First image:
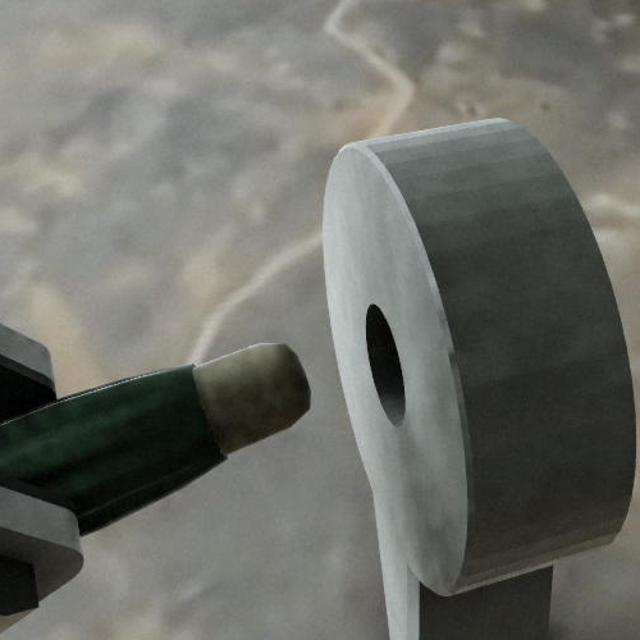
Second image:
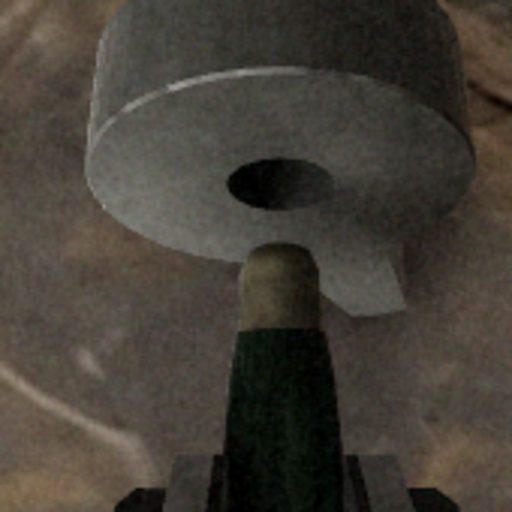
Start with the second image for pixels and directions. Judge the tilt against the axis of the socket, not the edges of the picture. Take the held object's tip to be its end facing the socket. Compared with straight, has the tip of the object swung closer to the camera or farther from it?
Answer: closer
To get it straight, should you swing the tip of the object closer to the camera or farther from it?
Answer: farther
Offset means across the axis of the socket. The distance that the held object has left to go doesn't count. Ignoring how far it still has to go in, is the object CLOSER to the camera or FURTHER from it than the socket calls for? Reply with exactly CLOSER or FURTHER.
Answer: CLOSER
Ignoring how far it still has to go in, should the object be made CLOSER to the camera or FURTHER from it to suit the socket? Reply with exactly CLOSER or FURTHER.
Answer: FURTHER
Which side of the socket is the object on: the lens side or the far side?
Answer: the lens side
